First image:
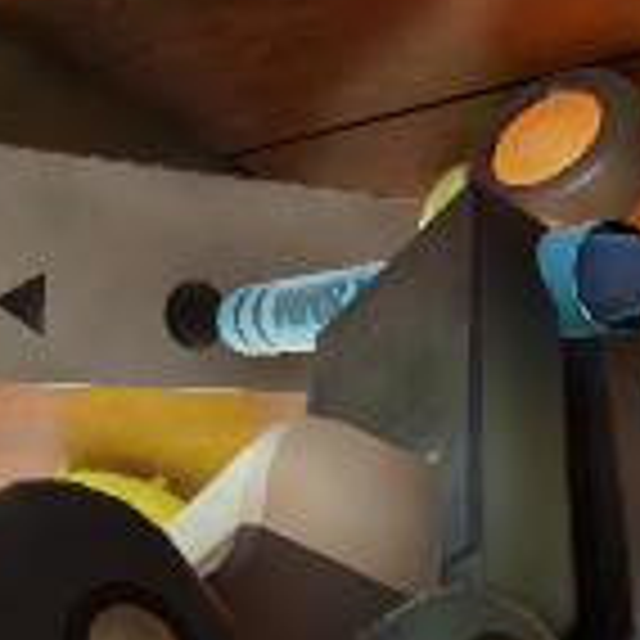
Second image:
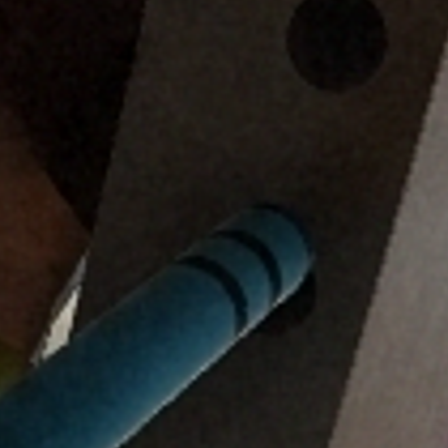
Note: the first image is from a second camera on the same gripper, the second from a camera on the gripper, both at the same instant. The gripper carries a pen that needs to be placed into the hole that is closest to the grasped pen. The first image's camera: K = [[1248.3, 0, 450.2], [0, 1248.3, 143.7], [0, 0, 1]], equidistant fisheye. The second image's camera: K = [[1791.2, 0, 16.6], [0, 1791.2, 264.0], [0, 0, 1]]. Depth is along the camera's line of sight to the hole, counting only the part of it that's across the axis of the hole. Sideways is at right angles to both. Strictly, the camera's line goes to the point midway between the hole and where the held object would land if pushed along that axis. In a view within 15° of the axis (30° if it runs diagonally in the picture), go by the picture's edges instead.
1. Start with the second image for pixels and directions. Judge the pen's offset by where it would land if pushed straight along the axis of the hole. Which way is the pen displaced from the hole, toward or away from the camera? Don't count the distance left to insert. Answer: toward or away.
toward
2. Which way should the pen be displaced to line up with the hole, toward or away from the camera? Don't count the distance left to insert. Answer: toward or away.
away
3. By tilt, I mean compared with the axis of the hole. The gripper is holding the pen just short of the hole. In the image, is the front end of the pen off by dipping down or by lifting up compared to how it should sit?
up
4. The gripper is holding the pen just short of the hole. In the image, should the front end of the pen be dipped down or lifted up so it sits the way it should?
down
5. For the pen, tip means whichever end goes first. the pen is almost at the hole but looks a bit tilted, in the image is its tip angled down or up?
its tip is angled up.
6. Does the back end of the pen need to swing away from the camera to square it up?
No
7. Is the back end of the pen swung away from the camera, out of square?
Yes
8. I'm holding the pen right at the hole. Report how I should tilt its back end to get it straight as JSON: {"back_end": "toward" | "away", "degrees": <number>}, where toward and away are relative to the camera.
{"back_end": "toward", "degrees": 7}
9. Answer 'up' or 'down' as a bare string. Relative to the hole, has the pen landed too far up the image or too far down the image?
up
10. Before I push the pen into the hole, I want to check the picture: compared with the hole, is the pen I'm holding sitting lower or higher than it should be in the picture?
higher
